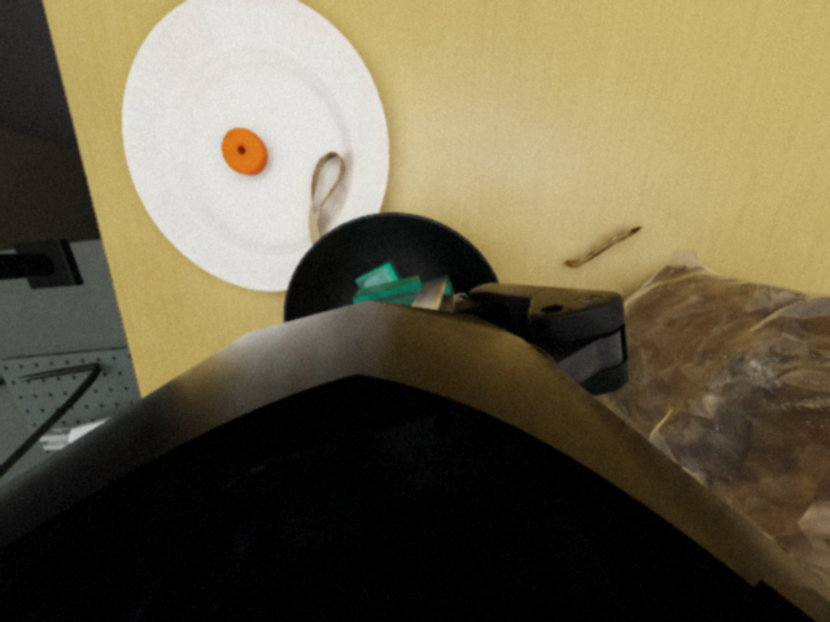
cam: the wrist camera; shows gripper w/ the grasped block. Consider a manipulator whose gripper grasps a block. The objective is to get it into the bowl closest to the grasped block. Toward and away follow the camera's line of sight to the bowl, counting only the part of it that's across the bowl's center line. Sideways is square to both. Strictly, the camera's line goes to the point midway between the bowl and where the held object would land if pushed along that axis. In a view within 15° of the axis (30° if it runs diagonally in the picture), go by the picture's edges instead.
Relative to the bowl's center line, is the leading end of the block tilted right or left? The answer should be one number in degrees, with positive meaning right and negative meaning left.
-6

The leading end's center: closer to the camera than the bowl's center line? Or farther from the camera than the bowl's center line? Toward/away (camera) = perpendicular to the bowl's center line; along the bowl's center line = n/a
Closer

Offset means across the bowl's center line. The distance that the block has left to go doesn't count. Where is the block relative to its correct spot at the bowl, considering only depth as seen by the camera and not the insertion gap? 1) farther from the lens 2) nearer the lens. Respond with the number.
2
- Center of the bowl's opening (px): (393, 330)
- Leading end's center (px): (395, 308)
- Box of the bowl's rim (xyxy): [286, 216, 504, 425]
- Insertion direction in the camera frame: [0.04, -0.24, 0.97]
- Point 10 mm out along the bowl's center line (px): (391, 335)
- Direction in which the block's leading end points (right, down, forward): [-0.06, -0.26, 0.96]
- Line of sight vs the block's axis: 15 deg

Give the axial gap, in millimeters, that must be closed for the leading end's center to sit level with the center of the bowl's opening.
Hard to tell from this far: probably 11 to 33 mm. A closer look would settle it.
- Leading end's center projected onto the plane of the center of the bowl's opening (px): (397, 302)
